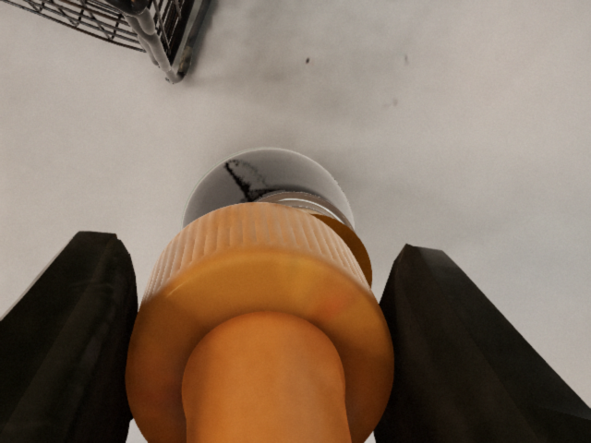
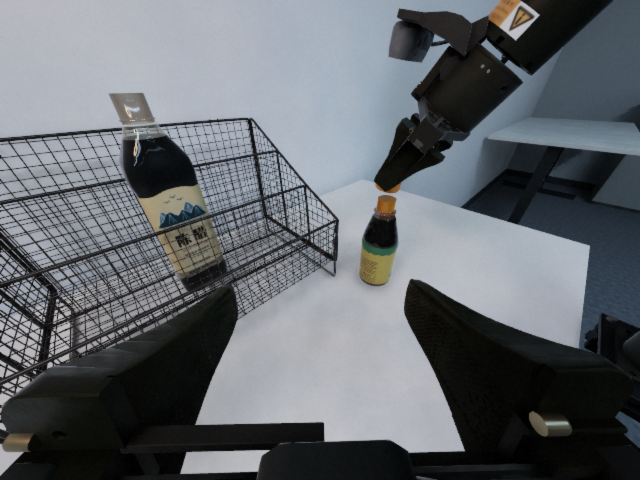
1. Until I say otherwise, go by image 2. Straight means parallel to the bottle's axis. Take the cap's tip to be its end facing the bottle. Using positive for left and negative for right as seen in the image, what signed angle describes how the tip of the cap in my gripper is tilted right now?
8.2°
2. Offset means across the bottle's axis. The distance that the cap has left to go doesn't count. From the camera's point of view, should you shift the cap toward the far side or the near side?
The far side
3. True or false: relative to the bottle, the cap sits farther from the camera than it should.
False
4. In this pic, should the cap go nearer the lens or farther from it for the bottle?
Farther
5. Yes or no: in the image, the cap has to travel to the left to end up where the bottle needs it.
No
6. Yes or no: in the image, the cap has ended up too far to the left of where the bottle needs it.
Yes
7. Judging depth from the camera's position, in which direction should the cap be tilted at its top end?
Away from the camera's position
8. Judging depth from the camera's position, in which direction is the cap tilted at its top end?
Toward the camera's position
